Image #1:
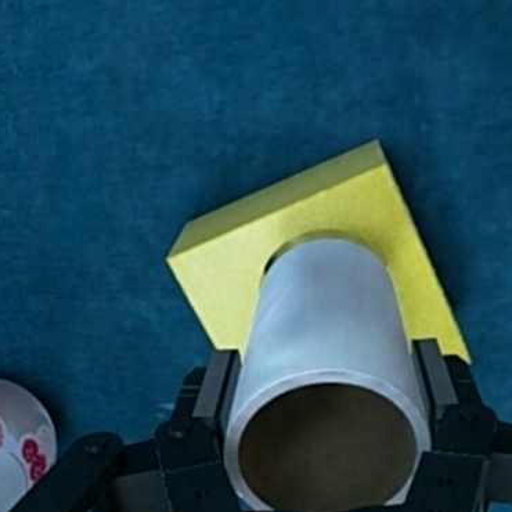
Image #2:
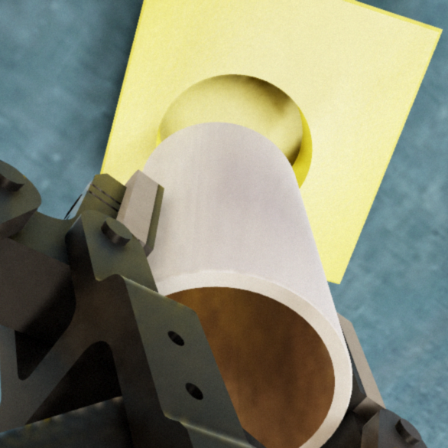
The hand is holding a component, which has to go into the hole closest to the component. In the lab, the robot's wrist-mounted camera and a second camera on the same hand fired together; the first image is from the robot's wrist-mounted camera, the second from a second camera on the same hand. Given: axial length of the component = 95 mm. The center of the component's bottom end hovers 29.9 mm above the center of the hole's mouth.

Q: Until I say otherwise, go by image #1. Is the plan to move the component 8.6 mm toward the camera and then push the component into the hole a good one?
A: Not yet. That move goes the wrong way. Tilt the component's rear end 2° away from the camera, pivoting on its leading end. Shift the component 8.6 mm away from the camera. Then push it straight in.
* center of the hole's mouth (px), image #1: (325, 289)
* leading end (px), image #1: (326, 301)
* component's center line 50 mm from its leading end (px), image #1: (326, 367)
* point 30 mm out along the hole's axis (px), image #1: (325, 323)
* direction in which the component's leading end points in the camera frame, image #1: [-0.03, -0.24, 0.97]
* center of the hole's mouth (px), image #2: (234, 150)
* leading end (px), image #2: (219, 196)
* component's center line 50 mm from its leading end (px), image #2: (219, 271)
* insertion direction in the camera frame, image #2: [-0.03, -0.38, 0.92]
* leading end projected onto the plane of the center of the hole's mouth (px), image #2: (216, 168)
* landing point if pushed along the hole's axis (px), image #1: (326, 269)
